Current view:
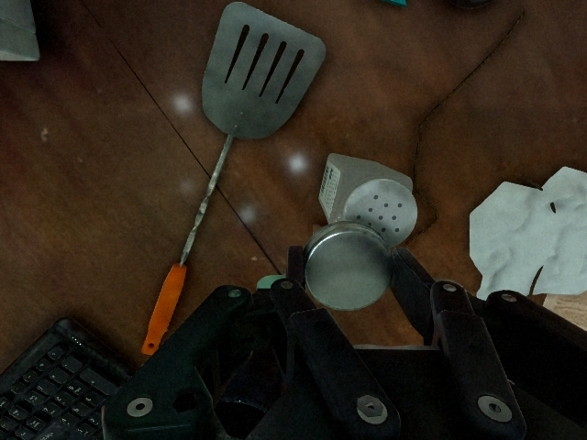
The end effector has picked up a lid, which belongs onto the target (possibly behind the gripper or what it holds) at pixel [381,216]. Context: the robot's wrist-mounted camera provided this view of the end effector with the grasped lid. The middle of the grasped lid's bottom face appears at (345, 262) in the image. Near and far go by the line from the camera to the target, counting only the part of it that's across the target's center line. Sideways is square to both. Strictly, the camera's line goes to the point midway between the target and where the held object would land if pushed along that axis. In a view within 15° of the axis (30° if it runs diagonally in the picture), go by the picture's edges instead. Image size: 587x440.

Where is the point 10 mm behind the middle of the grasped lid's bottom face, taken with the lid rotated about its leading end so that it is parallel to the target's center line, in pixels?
(348, 270)
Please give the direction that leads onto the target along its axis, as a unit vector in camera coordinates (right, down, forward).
[0.00, -0.29, 0.96]
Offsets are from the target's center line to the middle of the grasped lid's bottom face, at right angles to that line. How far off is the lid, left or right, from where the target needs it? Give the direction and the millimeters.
27.5 mm left
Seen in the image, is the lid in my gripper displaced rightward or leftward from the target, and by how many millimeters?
Leftward, 27.5 mm
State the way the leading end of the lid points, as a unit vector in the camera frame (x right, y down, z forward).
[-0.01, -0.31, 0.95]
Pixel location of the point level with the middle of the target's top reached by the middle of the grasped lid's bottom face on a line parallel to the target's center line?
(341, 251)
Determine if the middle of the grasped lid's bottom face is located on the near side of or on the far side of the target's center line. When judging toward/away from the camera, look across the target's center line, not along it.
Far side
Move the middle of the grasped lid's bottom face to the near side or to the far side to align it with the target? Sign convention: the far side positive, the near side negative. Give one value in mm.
-5.7
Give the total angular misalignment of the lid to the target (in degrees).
1
